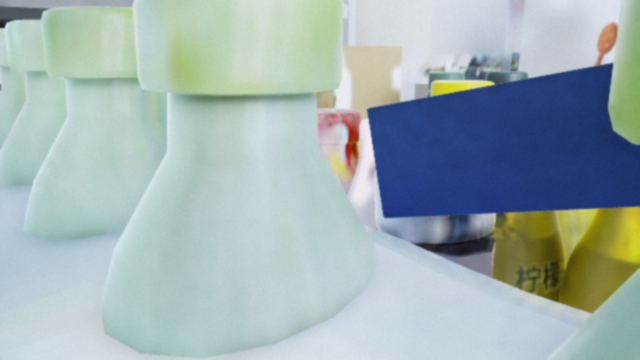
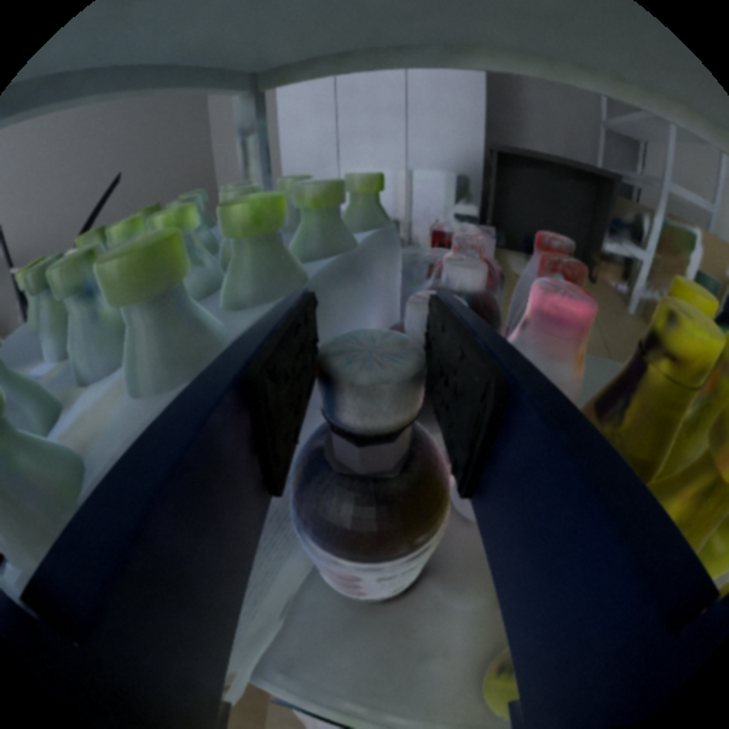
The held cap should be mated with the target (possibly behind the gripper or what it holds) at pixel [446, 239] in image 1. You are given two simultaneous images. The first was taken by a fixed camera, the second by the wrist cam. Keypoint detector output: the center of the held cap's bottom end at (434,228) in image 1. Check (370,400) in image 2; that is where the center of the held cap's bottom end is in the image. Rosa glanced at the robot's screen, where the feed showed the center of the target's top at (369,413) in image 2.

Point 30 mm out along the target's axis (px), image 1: (452,128)
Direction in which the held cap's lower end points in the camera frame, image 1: [0.06, 0.98, 0.17]
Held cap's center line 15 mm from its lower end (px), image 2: (371,360)
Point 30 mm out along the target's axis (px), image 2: (367,331)
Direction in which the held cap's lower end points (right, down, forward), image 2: [0.01, 0.83, 0.55]
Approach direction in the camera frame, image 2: [0.02, 0.78, 0.62]
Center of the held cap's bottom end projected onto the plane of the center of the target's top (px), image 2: (370,405)
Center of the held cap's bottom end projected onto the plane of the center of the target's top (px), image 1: (434,236)
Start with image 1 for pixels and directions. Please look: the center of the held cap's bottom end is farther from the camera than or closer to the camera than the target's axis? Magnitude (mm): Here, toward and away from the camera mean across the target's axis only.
Farther, 1.6 mm
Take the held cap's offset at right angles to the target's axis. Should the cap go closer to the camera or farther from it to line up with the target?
Closer
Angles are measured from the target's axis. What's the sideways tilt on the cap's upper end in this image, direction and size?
Left, 4°
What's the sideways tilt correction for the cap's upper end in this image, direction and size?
Right, 4°
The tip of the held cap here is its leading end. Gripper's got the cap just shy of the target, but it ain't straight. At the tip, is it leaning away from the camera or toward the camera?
Toward
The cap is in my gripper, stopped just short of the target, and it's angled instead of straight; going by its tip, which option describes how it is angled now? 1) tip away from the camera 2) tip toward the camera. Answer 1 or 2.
2
